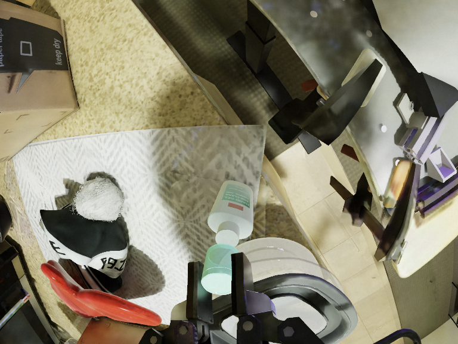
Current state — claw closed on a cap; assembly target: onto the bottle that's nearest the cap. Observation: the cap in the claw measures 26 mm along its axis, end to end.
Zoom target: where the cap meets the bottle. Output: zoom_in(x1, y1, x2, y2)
zoom_in(180, 210, 290, 320)
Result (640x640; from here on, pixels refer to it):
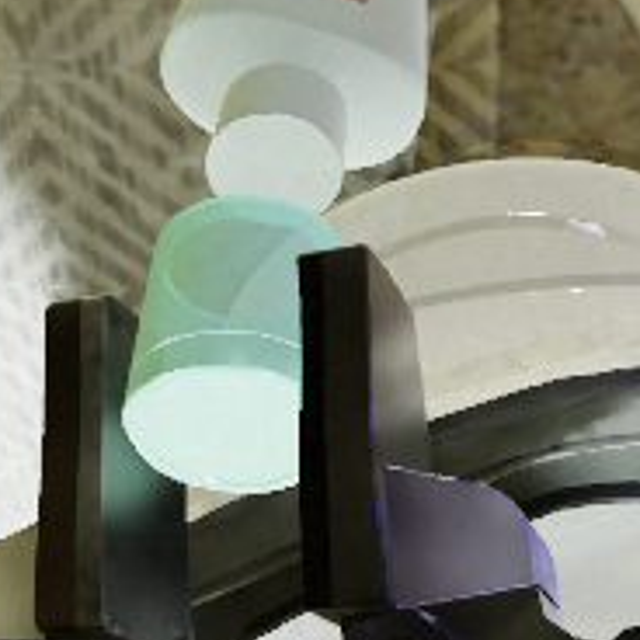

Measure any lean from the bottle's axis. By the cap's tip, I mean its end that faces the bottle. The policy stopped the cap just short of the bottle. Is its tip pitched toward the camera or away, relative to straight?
Its tip is pitched toward the camera.

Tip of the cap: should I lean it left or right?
Right.

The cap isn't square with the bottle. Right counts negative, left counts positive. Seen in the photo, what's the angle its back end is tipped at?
-4°

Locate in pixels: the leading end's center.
(251,262)

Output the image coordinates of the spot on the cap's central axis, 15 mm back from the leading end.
(240,359)

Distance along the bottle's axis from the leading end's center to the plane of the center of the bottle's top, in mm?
19 mm

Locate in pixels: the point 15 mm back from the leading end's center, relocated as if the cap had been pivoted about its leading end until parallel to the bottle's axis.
(233,346)

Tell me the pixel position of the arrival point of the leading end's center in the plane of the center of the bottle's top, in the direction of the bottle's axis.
(270,170)
